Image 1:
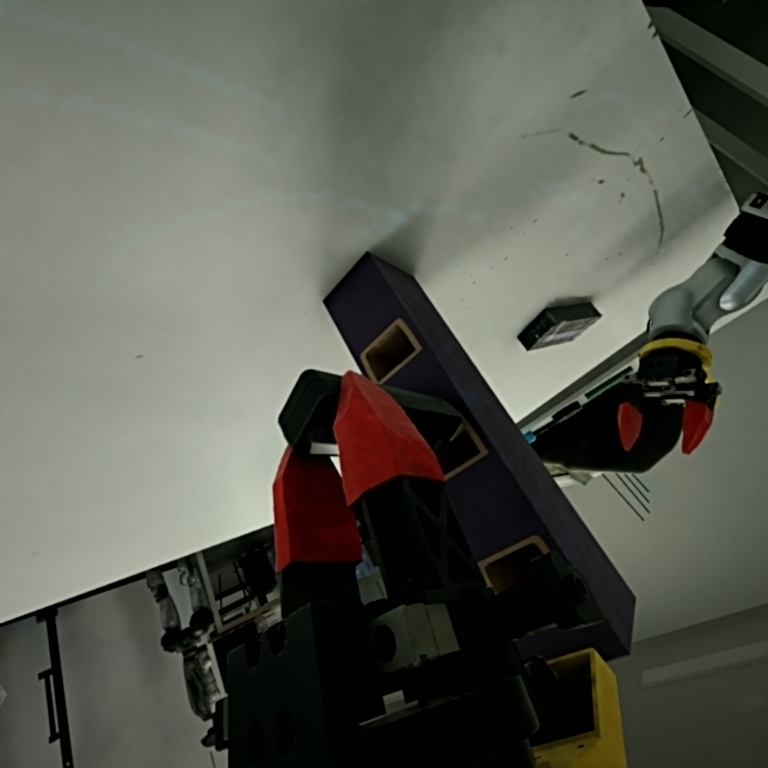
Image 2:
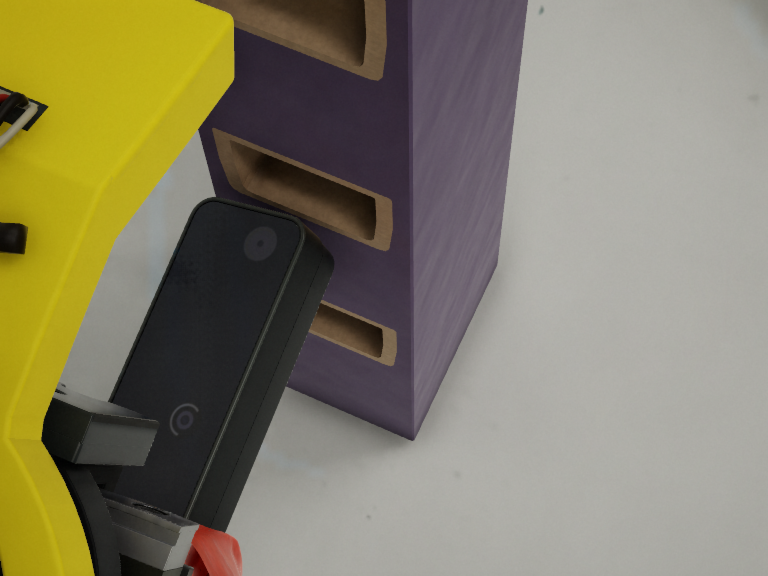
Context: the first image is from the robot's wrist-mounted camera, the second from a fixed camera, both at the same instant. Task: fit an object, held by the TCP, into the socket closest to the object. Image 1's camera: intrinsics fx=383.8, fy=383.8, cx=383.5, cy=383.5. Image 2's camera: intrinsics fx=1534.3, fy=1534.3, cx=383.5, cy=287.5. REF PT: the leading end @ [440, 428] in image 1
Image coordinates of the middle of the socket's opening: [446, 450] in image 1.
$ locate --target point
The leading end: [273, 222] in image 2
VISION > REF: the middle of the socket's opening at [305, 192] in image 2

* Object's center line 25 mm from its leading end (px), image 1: [410, 424]
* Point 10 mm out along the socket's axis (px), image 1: [437, 452]
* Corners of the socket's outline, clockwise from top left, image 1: [415, 448], [458, 417], [480, 452], [434, 482]
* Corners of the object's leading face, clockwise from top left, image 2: [204, 192], [306, 218], [341, 251], [243, 225]
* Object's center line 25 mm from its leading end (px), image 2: [225, 335]
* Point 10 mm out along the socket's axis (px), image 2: [282, 234]
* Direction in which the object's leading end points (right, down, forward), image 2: [0.37, -0.91, 0.21]
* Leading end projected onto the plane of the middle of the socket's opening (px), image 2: [282, 205]
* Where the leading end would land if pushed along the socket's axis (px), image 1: [444, 427]
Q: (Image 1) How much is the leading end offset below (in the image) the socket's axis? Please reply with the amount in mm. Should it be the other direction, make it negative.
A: -11.6
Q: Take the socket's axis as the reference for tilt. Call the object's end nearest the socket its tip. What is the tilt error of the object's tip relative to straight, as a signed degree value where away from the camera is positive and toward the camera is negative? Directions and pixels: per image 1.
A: -6.4°
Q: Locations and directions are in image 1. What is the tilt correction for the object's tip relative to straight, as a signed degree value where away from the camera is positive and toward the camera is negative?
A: +6.4°
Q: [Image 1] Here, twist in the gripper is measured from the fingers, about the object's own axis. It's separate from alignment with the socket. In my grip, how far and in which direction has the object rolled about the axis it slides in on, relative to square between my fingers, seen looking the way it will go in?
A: 18.4° counterclockwise
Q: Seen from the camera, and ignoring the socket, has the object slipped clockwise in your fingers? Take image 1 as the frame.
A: No
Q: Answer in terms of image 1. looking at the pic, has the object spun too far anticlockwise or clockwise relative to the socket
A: anticlockwise
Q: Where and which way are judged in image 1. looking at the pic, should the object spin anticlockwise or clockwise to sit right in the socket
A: clockwise
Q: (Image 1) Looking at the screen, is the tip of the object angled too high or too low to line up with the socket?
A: Too low
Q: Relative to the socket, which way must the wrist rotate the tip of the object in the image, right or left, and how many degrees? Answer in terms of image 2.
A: Right, 5.2 degrees
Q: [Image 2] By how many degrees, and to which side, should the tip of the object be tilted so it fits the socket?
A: 5.2° to the right
